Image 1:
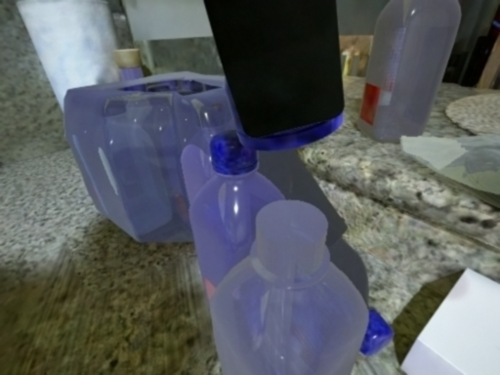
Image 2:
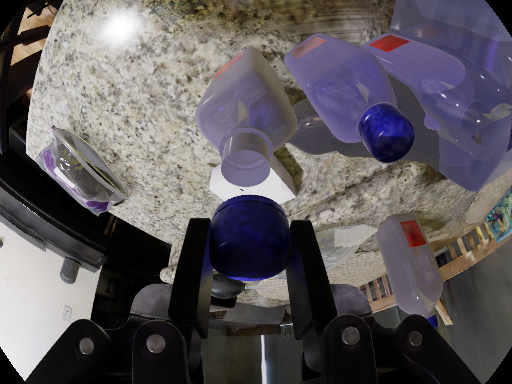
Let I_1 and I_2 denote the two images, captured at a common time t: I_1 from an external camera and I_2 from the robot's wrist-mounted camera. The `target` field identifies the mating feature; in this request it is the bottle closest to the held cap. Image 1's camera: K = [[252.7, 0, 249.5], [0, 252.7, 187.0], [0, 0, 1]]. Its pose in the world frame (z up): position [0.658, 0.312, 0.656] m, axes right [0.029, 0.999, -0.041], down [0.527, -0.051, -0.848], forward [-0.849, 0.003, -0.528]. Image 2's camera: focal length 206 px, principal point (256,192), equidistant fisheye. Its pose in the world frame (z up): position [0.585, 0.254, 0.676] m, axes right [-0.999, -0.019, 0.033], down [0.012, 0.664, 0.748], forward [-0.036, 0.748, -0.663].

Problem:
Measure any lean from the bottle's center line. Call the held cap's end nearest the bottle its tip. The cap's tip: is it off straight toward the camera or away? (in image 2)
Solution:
Away, by 12°.
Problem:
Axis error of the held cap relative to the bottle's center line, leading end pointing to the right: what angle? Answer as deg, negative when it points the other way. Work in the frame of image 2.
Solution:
1
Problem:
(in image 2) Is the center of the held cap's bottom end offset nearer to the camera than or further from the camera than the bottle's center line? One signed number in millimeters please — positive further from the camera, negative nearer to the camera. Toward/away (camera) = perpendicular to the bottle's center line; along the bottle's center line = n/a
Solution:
-2
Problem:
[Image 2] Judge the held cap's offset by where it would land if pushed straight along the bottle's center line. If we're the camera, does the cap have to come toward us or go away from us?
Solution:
away from us
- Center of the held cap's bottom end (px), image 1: (289,126)
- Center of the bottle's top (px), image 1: (291,219)
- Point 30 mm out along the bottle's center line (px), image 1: (295,142)
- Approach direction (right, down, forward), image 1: [0.04, 0.85, 0.53]
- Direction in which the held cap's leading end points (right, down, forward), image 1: [0.26, 0.81, 0.52]
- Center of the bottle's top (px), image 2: (245,170)
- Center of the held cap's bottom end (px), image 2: (249,224)
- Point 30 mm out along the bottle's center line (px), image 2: (245,218)
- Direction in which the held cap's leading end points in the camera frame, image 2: [-0.03, -0.59, 0.81]
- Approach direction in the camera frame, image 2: [-0.03, -0.75, 0.66]
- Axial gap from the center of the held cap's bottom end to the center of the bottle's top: 35 mm
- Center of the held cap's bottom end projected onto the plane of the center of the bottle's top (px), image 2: (248,167)
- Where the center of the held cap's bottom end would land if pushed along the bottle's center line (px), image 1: (285,217)
